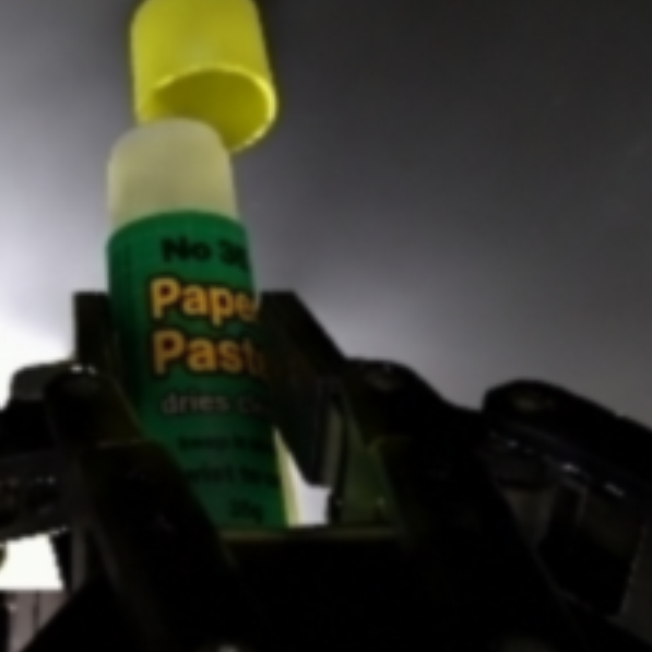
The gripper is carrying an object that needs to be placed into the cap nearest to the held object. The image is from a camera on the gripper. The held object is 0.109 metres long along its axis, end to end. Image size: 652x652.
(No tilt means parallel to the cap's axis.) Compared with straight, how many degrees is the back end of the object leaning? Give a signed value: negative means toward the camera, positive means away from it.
+7°
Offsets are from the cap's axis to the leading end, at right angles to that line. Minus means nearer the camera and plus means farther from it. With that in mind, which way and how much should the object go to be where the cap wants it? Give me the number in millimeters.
-5.6 mm
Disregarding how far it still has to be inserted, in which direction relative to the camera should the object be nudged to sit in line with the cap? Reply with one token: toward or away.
toward
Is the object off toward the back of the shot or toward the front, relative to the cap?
Toward the back
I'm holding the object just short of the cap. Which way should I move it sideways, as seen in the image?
Right.
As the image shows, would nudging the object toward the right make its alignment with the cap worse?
No
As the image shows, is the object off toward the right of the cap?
No
